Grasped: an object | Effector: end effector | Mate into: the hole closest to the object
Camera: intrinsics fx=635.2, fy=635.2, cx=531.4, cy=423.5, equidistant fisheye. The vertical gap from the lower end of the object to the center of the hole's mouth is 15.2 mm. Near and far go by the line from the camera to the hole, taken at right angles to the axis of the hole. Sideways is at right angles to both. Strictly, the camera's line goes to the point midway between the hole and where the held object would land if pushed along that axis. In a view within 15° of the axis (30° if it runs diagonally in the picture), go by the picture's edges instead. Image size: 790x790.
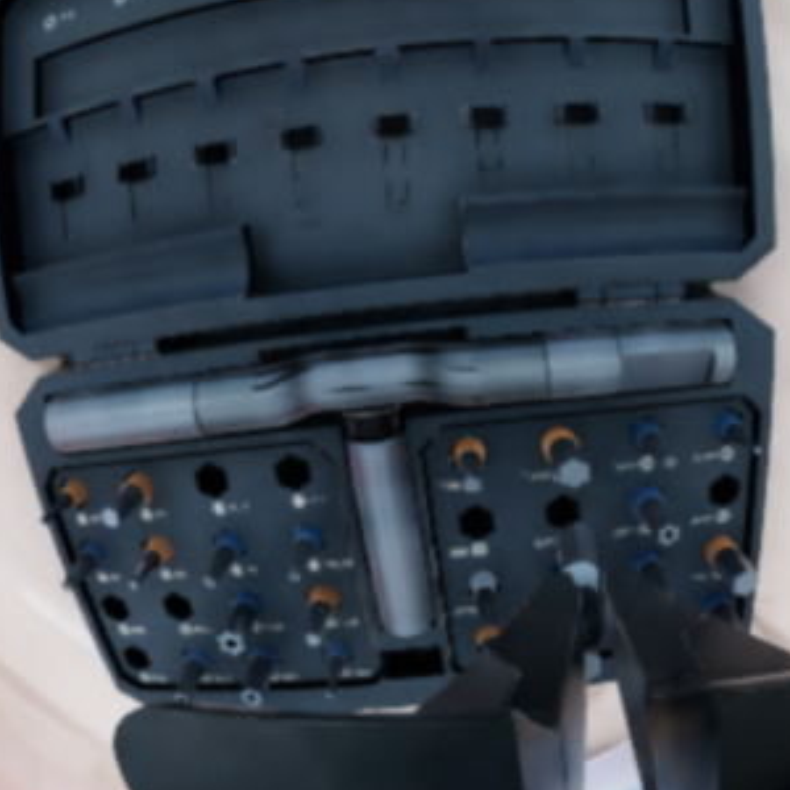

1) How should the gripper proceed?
Tilt the object's back end 9° right and 14° towards the camera, pivoting on its leading end. Shift the object 3.2 mm away from the camera. Then guide it straight in.
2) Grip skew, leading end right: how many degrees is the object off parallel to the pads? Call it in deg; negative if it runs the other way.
-1
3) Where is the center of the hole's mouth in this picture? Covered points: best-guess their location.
(563, 512)
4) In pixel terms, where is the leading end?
(574, 534)
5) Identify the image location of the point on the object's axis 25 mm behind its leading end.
(590, 645)
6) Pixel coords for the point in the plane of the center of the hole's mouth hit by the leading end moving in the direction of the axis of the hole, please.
(560, 499)
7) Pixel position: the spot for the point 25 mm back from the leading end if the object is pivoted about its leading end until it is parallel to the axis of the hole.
(606, 612)
